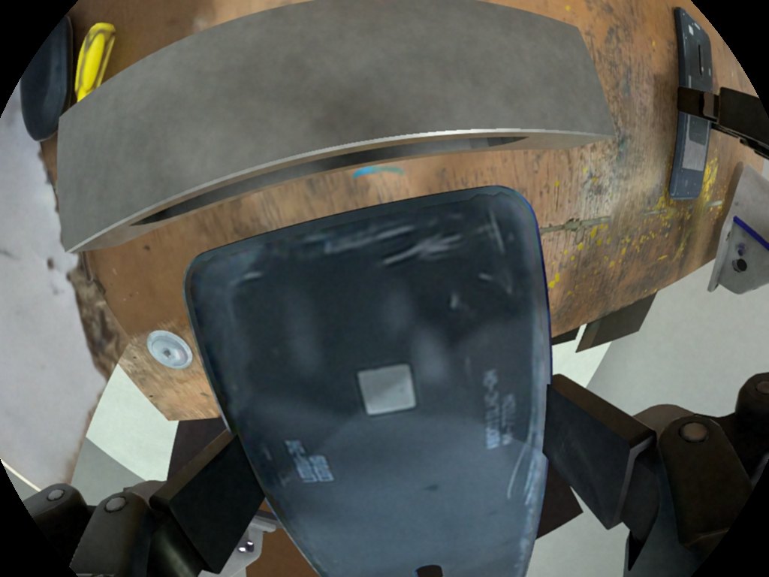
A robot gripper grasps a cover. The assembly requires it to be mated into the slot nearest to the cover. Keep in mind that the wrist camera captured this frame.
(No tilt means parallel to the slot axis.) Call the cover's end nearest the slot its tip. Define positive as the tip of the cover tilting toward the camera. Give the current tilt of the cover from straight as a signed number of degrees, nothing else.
-7
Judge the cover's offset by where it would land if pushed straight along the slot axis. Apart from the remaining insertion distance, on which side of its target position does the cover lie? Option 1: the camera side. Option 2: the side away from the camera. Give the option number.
2
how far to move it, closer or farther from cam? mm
closer, 2.0 mm
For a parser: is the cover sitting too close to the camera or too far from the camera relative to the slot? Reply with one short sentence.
It is too far from the camera.
